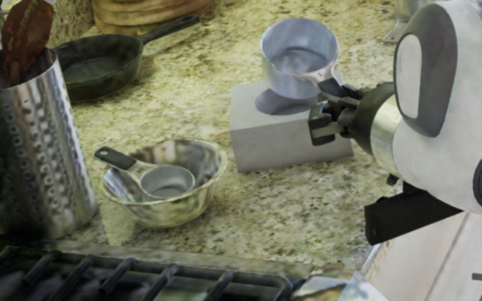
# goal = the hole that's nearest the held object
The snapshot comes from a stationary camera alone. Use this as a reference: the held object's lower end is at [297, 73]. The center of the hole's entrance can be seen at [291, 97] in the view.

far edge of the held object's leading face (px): [295, 48]
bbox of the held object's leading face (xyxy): [262, 48, 332, 99]
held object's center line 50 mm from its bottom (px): [299, 42]
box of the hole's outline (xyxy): [254, 81, 327, 115]
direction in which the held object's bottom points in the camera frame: [-0.01, 0.64, 0.77]
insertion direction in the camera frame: [0.18, 0.87, 0.46]
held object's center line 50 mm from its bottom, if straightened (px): [290, 33]
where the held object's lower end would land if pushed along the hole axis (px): [300, 91]
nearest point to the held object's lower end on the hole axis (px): [287, 80]

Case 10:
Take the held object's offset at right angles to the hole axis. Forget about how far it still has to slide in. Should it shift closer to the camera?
Yes

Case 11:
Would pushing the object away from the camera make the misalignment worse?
Yes

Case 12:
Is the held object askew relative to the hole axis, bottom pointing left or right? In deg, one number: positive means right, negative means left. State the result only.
-9.6

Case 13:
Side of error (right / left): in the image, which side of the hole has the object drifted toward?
Right

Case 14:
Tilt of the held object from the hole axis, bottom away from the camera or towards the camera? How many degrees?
away, 23.0 degrees

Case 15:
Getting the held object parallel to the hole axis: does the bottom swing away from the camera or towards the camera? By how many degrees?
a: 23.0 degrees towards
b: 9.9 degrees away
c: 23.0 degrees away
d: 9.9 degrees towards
a
